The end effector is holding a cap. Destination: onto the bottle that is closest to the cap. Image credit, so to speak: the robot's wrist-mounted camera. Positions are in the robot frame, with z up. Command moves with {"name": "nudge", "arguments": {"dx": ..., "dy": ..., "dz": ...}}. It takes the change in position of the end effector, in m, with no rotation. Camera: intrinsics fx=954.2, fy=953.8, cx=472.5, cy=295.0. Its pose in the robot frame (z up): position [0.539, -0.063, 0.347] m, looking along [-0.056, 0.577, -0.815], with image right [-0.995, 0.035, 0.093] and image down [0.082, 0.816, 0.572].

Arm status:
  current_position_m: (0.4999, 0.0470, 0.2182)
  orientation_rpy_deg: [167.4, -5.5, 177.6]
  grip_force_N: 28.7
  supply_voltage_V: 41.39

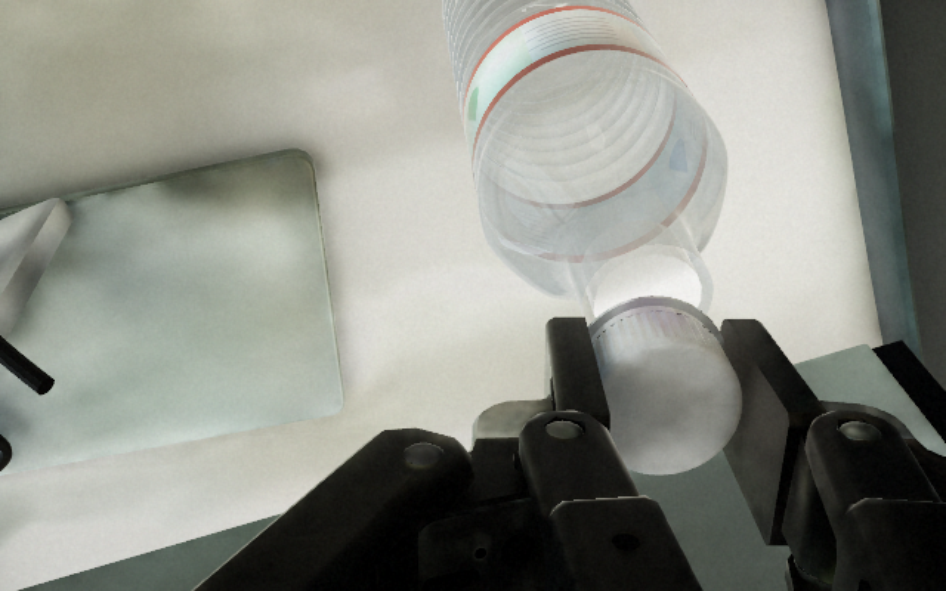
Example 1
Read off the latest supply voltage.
41.39 V
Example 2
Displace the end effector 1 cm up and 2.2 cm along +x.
{"name": "nudge", "arguments": {"dx": 0.0220, "dy": 0.0000, "dz": 0.0100}}
